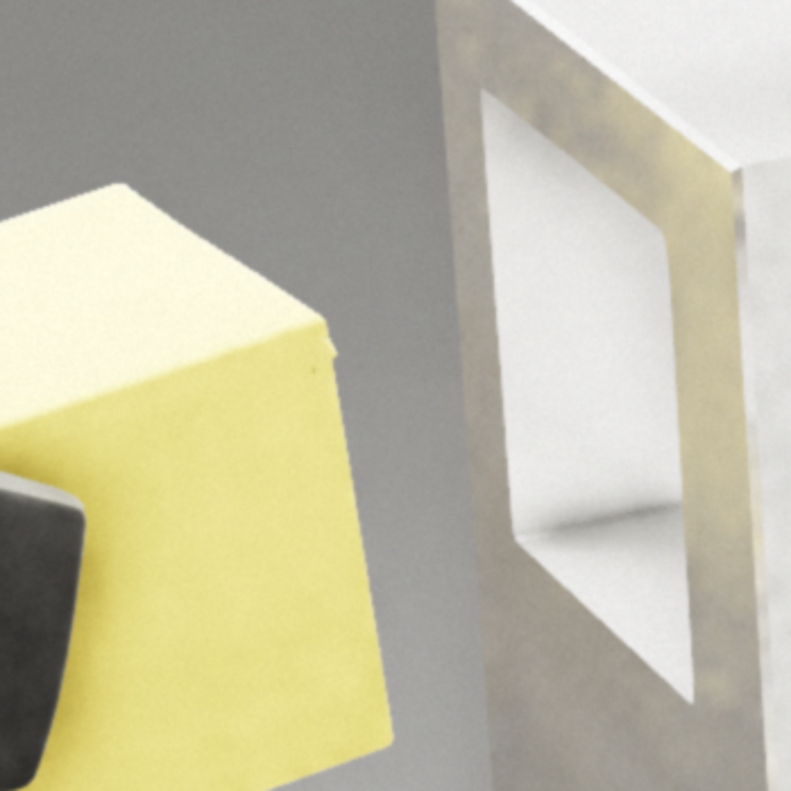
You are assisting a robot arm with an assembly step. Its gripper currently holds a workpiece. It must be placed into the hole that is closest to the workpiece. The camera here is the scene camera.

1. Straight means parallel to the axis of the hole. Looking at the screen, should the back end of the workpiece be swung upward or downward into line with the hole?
upward

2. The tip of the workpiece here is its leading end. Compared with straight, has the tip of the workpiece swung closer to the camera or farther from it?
farther

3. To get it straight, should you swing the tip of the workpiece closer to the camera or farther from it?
closer
